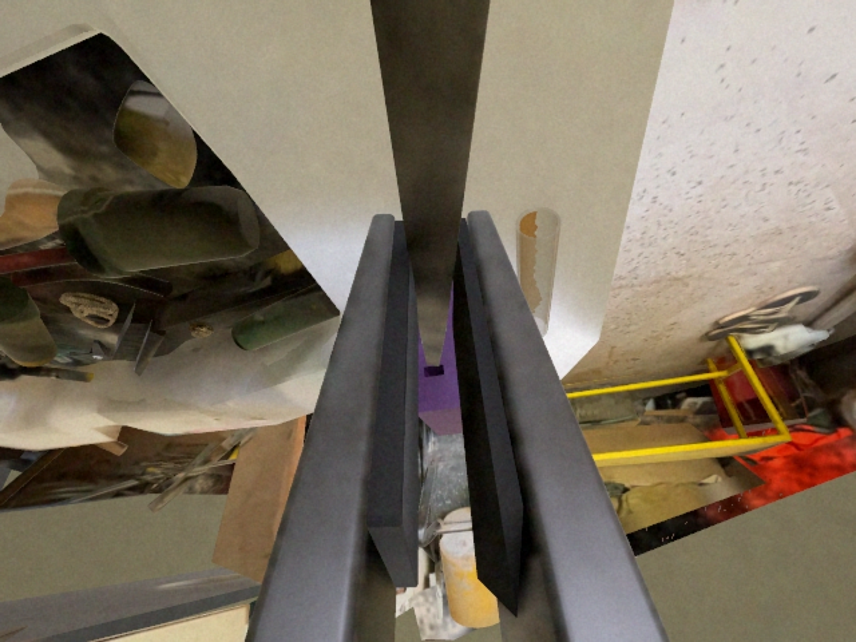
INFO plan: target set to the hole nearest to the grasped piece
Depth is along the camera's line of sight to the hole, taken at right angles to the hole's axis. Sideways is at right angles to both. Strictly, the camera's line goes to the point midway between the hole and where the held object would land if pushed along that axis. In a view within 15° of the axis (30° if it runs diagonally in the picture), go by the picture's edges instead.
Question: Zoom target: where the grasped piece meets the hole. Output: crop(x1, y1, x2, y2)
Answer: crop(340, 290, 480, 430)
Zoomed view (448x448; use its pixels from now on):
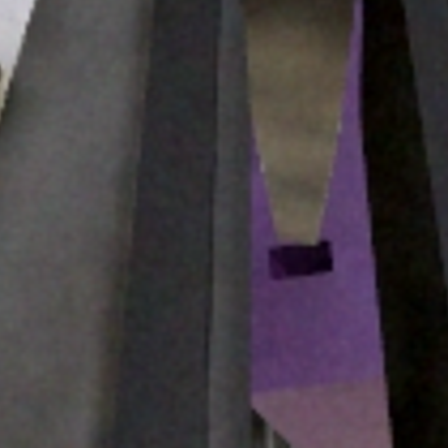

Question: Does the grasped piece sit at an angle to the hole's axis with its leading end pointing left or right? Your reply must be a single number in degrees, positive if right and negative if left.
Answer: -5

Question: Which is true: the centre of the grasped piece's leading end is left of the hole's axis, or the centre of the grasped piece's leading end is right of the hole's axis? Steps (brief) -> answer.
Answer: Leading end at (297, 233), hole at (300, 259)
Gap along the axis ≈ 10.8 mm
Pushed straight in, it lands at (313, 260)
Its miss has a component of 10.9 px right
Scale that way ≈ 6.45 px/mm
Offset = 10.9 / 6.45 = 1.7 mm
Answer: Right

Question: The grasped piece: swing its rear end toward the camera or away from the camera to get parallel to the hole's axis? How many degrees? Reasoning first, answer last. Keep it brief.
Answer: If it were straight, the grasped piece would be seen about 26° from end-on
It's seen about 9° from end-on
Its rear end leans 26 - 9 = 17° toward the camera, so its leading end points away from the camera
Answer: Away, 17°

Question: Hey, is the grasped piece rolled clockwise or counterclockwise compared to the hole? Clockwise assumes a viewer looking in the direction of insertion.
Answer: Clockwise

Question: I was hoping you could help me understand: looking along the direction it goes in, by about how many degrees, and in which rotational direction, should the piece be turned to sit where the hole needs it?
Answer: 14° counterclockwise

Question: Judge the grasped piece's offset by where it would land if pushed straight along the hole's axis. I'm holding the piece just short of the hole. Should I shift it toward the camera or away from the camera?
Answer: I should shift it away from the camera.

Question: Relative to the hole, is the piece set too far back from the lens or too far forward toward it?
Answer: Too far forward toward the lens, 1.2 mm.

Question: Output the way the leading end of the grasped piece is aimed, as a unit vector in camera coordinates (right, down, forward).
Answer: [0.01, 0.28, 0.96]

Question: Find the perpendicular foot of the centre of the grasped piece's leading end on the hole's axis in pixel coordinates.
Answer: (284, 233)
